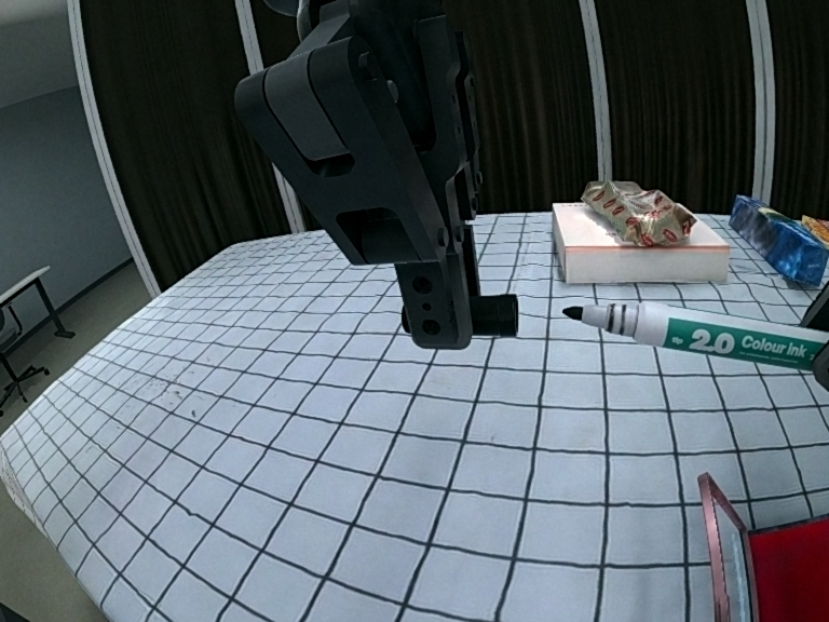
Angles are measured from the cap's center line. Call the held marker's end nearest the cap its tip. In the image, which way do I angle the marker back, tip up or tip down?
Tip down
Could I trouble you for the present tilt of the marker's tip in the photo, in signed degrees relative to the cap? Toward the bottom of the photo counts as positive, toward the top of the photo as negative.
-9°
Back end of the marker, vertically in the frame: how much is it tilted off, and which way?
9°, down
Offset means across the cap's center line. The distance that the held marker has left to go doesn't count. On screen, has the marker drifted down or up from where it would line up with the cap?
Up
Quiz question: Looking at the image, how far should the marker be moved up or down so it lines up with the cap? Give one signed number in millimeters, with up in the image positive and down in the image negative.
-1 mm
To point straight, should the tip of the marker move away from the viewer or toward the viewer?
toward
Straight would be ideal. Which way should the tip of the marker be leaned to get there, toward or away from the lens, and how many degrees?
Toward the lens, 7°
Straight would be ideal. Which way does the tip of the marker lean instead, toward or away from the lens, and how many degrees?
Away from the lens, 7°
